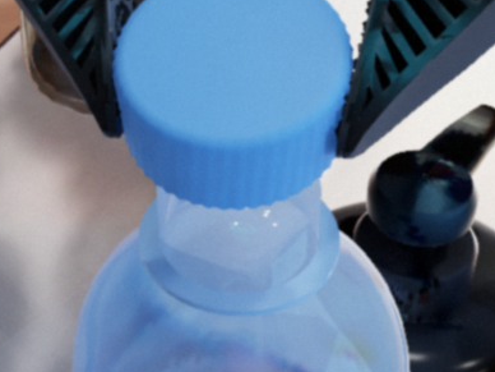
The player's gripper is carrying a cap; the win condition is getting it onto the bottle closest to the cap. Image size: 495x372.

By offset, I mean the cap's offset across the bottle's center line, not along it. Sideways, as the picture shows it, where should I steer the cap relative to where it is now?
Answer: Further right
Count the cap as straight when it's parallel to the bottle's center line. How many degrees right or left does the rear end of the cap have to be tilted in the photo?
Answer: 2° right.
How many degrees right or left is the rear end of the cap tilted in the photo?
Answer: 2° left.
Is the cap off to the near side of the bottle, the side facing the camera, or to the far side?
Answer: near
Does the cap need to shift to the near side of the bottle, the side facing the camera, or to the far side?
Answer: far
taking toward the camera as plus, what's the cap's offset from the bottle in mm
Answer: +8.8 mm
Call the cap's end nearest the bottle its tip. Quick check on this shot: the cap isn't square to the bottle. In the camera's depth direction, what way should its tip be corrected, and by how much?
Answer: Toward the camera, 14°
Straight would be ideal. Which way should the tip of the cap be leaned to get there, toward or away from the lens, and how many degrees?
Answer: Toward the lens, 14°
